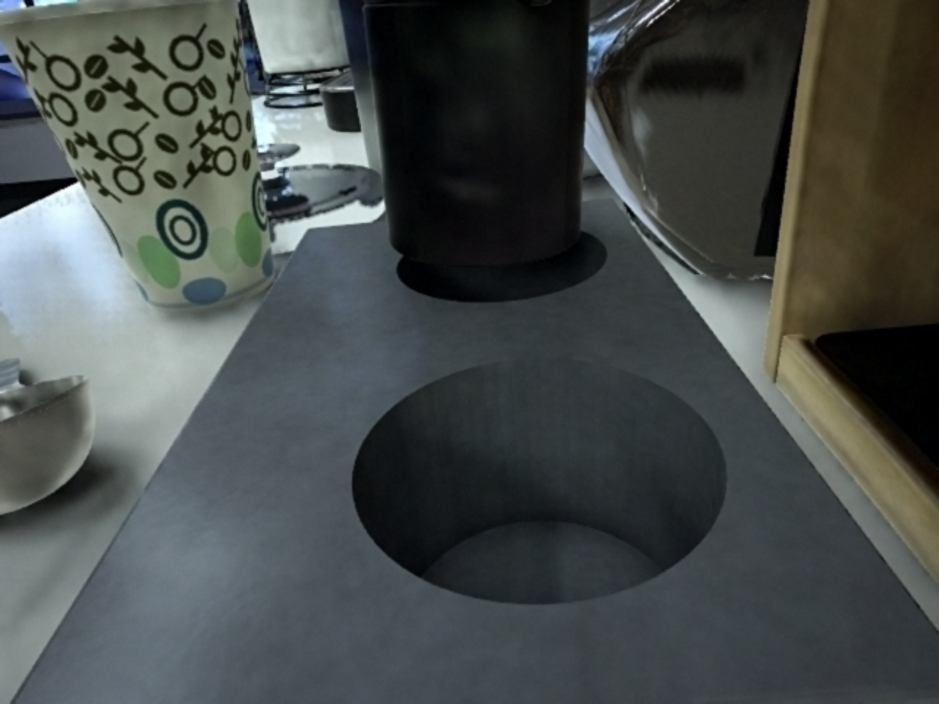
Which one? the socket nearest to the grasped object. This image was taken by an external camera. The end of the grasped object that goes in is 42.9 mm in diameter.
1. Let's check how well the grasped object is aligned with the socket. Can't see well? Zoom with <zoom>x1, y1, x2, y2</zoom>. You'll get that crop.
<zoom>250, 0, 640, 390</zoom>
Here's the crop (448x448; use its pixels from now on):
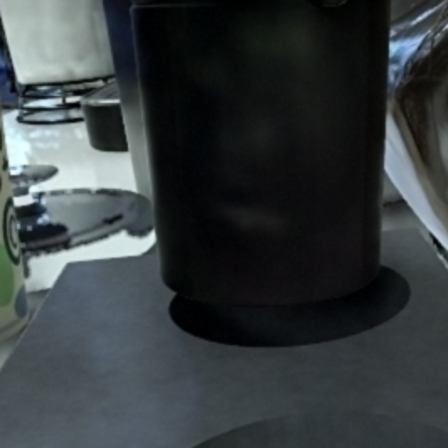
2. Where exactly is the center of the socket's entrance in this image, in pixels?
[288, 294]
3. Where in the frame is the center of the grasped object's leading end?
[269, 268]
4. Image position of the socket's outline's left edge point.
[169, 305]
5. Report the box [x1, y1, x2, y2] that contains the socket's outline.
[168, 255, 410, 347]
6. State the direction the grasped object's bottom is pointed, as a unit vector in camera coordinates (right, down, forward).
[0.04, 0.87, 0.49]
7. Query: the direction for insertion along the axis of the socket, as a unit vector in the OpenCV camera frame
[0.10, 0.86, 0.50]
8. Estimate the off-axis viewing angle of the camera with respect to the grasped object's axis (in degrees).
71°
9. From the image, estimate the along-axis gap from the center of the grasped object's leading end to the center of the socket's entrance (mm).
3.9 mm
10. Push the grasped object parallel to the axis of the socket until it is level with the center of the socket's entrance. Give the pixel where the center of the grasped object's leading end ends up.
[271, 286]
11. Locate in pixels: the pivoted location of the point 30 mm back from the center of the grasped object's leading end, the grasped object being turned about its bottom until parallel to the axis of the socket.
[255, 105]
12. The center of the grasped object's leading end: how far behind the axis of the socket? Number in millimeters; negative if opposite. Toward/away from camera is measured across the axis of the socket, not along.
5.2
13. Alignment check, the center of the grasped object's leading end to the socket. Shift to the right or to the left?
right
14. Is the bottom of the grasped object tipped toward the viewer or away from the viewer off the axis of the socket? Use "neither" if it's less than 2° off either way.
neither
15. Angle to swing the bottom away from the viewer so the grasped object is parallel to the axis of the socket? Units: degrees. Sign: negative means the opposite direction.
1
